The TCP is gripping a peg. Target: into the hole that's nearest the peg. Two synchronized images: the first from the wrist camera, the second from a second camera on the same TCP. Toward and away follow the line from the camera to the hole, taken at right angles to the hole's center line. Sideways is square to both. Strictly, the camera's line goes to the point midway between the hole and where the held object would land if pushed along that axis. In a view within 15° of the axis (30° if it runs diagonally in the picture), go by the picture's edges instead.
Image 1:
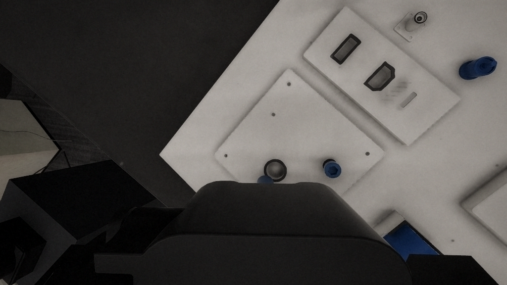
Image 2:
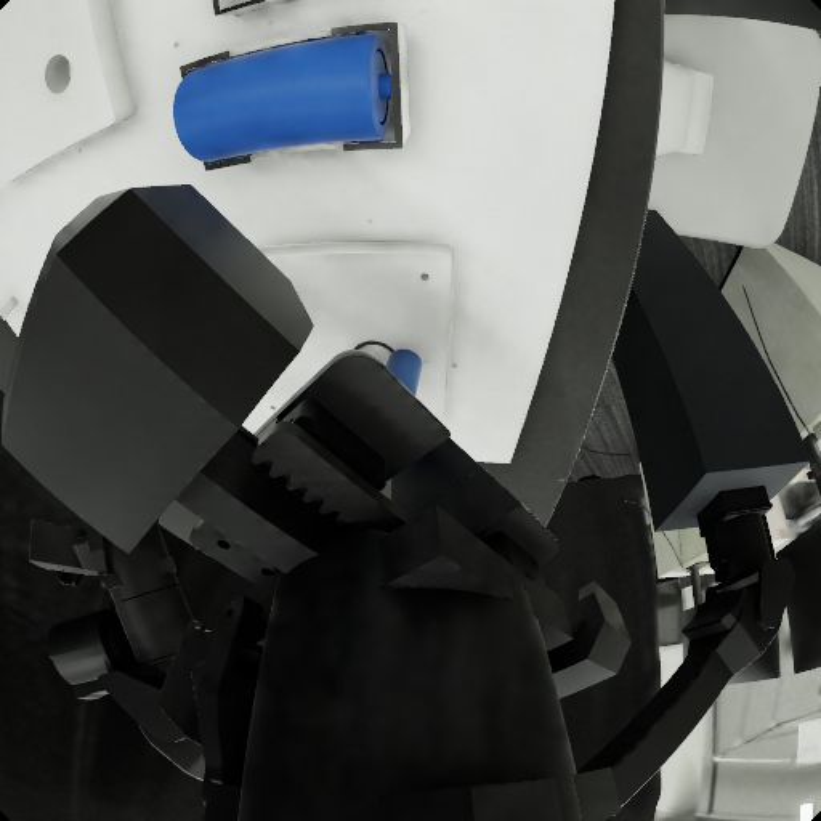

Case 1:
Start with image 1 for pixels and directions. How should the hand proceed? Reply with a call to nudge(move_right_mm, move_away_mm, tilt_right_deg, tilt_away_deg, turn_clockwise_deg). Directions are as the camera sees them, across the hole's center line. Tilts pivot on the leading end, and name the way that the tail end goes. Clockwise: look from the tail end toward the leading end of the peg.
nudge(2.2, -14.4, -10, 0, 0)
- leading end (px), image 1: (265, 183)
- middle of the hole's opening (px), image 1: (275, 170)
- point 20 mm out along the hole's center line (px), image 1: (272, 176)
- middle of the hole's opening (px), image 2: (375, 358)
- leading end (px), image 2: (405, 363)
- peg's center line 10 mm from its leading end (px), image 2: (401, 376)
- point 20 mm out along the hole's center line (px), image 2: (367, 390)
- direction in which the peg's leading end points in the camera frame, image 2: [0.15, -0.67, 0.73]
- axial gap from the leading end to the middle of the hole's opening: 0.4 cm
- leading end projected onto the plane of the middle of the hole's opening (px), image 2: (405, 357)
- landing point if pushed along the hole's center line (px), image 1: (265, 182)
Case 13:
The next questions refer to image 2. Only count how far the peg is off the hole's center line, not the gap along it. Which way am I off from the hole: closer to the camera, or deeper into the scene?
Closer to the camera.
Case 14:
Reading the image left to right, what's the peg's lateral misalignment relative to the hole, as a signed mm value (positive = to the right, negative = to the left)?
+14 mm
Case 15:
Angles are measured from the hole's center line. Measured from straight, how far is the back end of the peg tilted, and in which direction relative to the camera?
9°, toward the camera
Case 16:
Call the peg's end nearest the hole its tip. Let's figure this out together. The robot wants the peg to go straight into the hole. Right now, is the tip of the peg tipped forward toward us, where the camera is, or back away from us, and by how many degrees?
Back away from us, 9 degrees.
